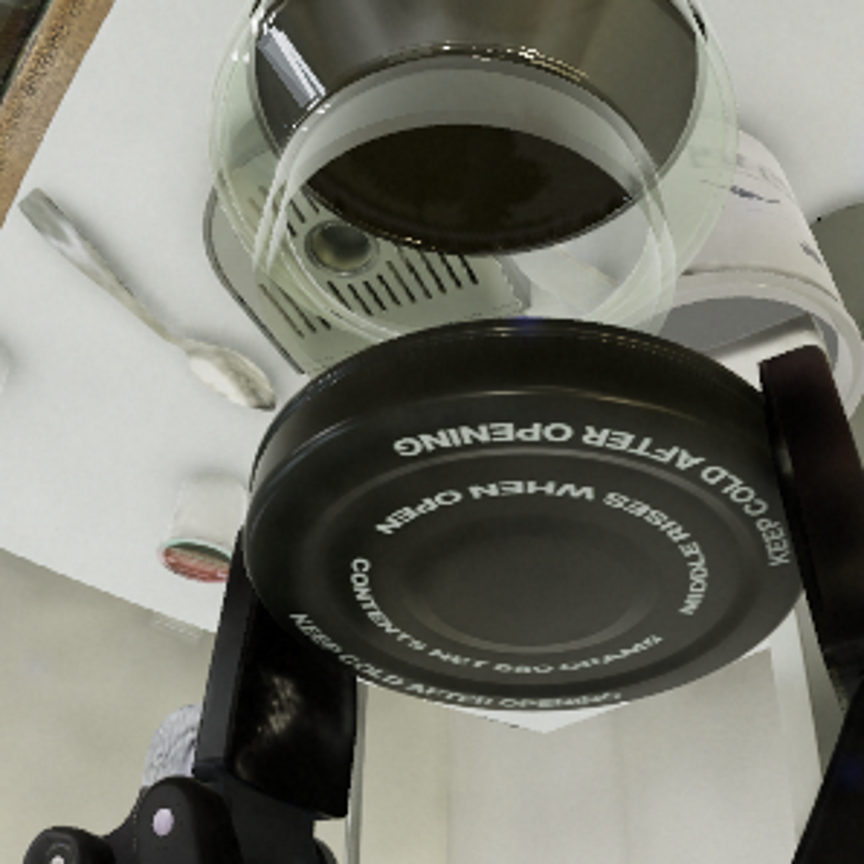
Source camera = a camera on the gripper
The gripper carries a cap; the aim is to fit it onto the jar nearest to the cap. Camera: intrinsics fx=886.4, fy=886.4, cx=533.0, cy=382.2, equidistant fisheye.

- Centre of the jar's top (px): (464, 291)
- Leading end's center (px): (529, 528)
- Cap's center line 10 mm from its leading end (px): (529, 598)
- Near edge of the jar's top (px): (461, 107)
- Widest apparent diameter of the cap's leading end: 556 px
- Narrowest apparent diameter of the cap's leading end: 343 px
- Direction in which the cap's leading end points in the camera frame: [0.00, -0.70, 0.71]
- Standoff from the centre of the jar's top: 35.3 mm
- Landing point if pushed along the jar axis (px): (525, 319)
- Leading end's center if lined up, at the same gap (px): (455, 503)
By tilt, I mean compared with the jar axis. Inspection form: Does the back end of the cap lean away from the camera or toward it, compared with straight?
The back end leans 4.7° toward the camera.
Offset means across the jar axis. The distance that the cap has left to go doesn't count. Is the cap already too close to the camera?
No
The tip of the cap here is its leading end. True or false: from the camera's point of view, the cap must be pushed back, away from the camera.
False
